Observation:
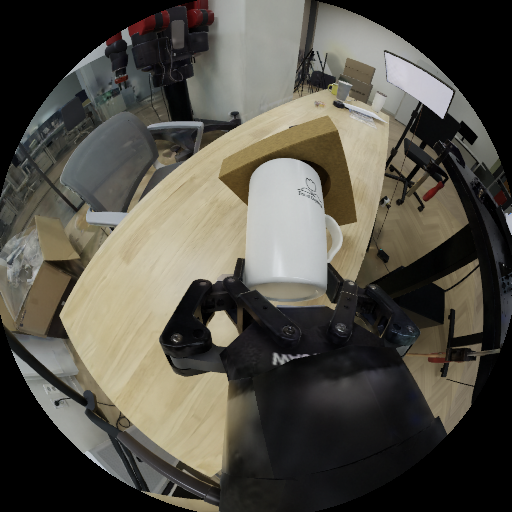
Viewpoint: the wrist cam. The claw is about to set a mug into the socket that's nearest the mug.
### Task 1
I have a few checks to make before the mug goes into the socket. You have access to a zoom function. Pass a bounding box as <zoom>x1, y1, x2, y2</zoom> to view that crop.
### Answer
<zoom>170, 90, 410, 330</zoom>
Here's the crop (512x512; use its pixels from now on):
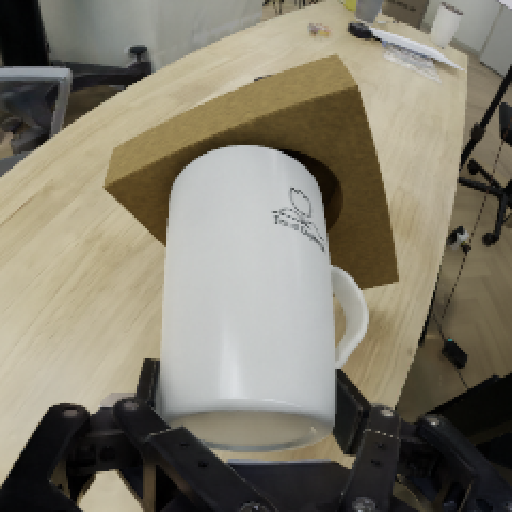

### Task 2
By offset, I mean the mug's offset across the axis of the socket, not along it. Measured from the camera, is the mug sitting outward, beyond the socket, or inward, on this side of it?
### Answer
Inward

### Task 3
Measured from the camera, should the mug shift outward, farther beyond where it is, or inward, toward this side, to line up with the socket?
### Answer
Outward

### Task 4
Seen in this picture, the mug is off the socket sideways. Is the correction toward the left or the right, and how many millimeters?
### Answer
Toward the right, 13.7 mm

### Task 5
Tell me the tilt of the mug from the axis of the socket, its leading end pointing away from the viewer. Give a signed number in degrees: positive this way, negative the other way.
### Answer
4

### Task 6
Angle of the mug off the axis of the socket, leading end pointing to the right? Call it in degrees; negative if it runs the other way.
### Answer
2

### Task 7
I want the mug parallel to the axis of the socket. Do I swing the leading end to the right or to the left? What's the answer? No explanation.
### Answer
left

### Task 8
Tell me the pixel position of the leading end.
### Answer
(245, 206)

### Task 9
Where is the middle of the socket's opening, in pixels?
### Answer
(269, 207)

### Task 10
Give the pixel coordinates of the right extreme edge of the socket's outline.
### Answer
(343, 203)

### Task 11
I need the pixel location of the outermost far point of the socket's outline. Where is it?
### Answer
(273, 252)

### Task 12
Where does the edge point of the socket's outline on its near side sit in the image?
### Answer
(264, 148)

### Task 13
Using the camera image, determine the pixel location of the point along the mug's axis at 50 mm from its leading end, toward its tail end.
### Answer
(247, 275)

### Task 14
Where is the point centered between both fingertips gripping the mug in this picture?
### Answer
(241, 376)

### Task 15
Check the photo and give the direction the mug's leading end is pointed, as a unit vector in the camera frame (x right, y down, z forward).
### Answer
[0.08, -0.89, 0.45]

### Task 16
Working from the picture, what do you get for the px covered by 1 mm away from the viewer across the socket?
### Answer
1.2

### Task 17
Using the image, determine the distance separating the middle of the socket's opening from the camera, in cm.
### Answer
23.3 cm

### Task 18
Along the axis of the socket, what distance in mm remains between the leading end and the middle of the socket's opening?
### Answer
7.3 mm

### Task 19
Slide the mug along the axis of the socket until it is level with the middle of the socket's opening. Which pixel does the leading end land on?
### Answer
(245, 197)

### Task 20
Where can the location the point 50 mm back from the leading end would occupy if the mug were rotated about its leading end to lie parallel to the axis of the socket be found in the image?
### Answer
(251, 279)
